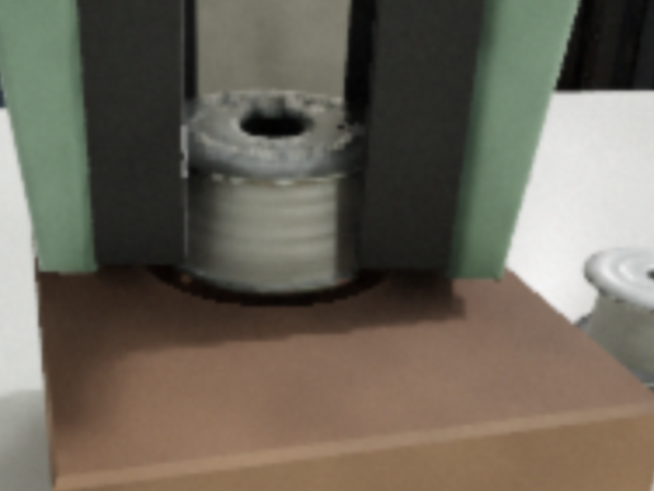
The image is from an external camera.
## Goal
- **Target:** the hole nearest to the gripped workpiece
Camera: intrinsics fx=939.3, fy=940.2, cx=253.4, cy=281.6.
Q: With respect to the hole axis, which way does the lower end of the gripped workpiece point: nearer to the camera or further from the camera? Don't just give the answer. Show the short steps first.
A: Lower end at (268, 241)
10 mm back along its center line: (272, 142)
If it were straight, that would be at (271, 139)
The difference has a component of 2.6 px nearer to the camera
At about 3.26 px/mm, that's 2.6 / 3.26 = 0.8 mm
Its top leans asin(0.8 / 10) = 5° that way, so its lower end points further from the camera
=> Further

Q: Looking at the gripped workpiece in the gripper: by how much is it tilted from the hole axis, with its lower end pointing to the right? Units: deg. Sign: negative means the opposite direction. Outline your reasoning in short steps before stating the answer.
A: Lower end at (268, 241)
10 mm back along its center line: (272, 142)
If it were straight, that would be at (271, 139)
The difference has a component of 0.3 px to the right
At about 11.11 px/mm, that's 0.3 / 11.11 = 0.0 mm
Its top leans asin(0.0 / 10) = 0° that way
=> 0
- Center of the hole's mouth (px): (268, 249)
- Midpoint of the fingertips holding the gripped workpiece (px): (269, 193)
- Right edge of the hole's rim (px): (395, 253)
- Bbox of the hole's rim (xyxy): [140, 204, 395, 306]
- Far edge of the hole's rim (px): (269, 204)
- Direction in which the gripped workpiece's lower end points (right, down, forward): [-0.02, 0.87, 0.50]
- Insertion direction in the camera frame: [-0.02, 0.90, 0.43]
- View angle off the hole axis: 67°
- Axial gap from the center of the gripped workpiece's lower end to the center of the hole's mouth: 1.4 mm
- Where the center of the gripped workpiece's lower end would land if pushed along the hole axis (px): (268, 255)
